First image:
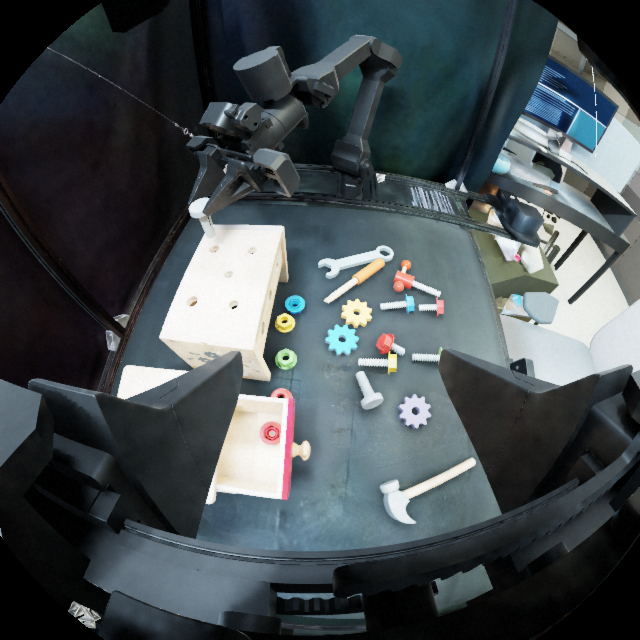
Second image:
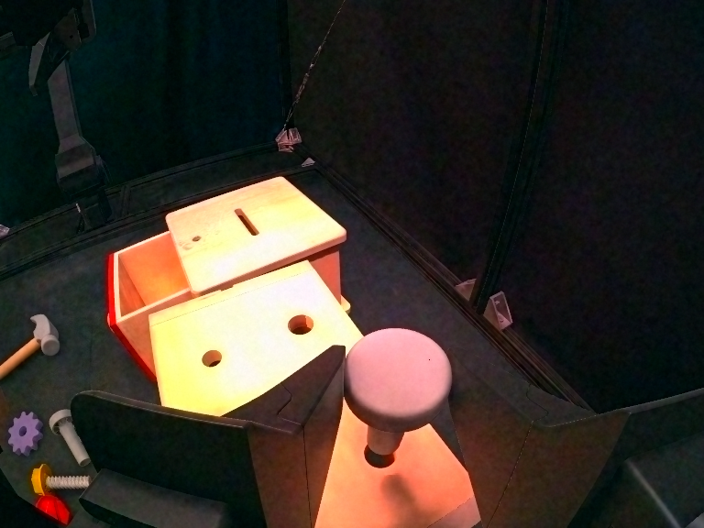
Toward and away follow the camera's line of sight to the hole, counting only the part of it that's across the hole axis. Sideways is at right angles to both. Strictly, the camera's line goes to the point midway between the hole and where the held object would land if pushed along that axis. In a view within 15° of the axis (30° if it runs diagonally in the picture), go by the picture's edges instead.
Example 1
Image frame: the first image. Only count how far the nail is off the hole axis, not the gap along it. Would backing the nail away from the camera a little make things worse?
Yes

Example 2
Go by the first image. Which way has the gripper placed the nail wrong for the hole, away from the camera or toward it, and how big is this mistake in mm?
Away from the camera, 0.9 mm.

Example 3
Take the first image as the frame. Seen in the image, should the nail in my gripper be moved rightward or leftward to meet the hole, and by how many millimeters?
Leftward, 2.9 mm

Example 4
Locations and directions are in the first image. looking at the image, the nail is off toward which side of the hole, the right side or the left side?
the right side

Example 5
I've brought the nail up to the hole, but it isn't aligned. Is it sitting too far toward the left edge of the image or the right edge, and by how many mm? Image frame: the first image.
The right edge, 2.9 mm
